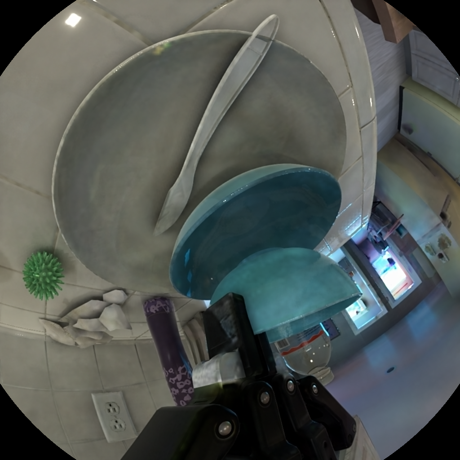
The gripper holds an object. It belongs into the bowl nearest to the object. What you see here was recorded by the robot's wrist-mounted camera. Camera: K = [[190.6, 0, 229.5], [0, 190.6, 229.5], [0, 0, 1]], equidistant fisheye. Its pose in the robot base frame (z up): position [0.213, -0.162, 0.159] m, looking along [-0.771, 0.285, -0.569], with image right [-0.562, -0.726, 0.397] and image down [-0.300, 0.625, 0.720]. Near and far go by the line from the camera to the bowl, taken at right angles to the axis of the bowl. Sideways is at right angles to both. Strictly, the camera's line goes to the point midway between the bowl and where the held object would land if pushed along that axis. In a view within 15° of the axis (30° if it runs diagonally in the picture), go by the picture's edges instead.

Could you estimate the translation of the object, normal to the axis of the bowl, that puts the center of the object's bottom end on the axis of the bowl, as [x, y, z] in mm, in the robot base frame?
[-3.5, -6.5, 0.0]
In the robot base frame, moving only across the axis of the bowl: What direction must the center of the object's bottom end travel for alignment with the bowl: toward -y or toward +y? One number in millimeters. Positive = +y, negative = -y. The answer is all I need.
-6.5
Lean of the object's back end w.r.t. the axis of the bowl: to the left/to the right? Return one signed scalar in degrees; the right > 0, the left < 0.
-8.8
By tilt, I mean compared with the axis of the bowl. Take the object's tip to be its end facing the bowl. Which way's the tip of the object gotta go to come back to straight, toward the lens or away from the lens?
Toward
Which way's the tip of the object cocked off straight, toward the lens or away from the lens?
Away
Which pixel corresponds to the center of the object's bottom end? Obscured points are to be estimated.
[263, 264]
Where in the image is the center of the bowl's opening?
[267, 252]
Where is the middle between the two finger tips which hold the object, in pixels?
[227, 304]
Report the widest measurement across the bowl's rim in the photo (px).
189 px
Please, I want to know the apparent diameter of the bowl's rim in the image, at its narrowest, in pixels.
89 px
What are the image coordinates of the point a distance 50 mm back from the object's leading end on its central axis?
[286, 329]
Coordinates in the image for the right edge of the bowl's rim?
[339, 204]
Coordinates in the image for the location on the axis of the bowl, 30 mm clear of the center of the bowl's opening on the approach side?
[287, 285]
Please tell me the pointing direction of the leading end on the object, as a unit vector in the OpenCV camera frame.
[-0.22, -0.73, 0.65]
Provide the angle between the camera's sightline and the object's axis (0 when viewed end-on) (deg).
62.8 degrees
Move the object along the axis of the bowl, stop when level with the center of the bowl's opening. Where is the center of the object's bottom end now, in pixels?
[258, 256]
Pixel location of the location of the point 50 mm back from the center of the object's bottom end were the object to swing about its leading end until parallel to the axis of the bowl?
[298, 324]
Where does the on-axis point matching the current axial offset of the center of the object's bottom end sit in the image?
[272, 260]
